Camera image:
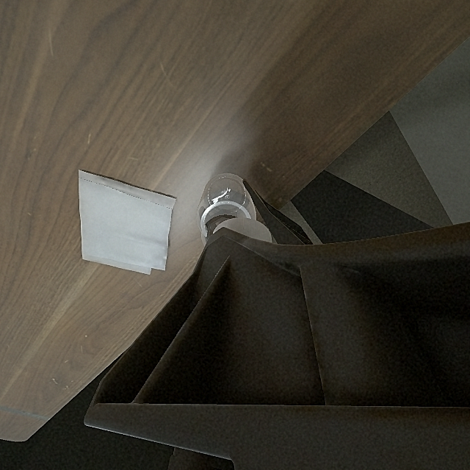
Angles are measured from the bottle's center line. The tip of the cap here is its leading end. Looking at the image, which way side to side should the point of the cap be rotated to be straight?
Left

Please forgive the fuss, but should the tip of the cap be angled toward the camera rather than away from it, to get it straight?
No

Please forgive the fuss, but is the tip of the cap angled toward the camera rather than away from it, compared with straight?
Yes

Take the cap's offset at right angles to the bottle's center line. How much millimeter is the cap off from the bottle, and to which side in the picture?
10.0 mm to the right

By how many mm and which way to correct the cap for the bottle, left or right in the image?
10.0 mm left

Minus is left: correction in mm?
-10.0 mm
